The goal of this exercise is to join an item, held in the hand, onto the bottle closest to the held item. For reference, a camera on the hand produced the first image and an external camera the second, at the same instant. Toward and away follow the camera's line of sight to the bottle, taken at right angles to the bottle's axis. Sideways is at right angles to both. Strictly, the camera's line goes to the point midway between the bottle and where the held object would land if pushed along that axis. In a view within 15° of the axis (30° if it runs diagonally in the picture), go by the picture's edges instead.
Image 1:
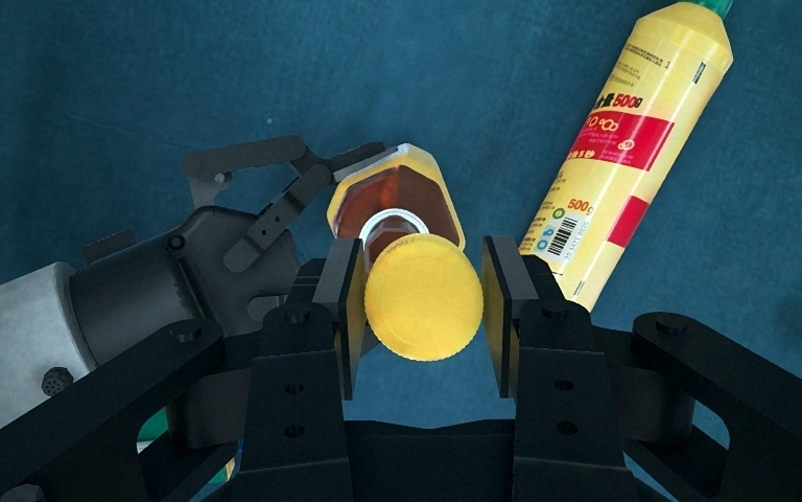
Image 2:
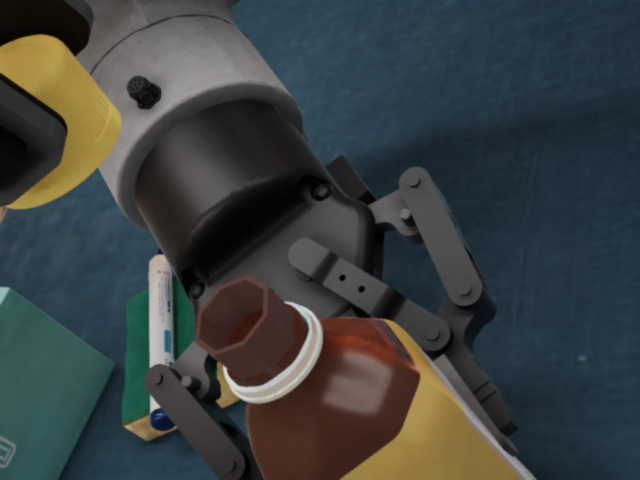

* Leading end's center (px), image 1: [424, 288]
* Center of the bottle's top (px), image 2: [230, 314]
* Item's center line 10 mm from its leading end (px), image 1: [425, 294]
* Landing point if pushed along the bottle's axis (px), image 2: [254, 334]
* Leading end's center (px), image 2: [58, 154]
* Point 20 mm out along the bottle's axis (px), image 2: [184, 272]
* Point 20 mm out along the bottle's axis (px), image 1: [392, 271]
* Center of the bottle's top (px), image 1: [394, 258]

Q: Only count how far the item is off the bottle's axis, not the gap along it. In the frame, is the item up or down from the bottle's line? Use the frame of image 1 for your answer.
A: It's up from the line in the frame.
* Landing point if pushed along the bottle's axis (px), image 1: [420, 237]

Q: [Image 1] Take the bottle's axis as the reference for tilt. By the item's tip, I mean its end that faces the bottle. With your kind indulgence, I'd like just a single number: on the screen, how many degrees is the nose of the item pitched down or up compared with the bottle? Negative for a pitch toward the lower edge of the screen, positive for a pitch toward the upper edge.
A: -7°

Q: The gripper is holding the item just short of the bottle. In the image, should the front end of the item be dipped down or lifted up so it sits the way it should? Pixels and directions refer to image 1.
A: up
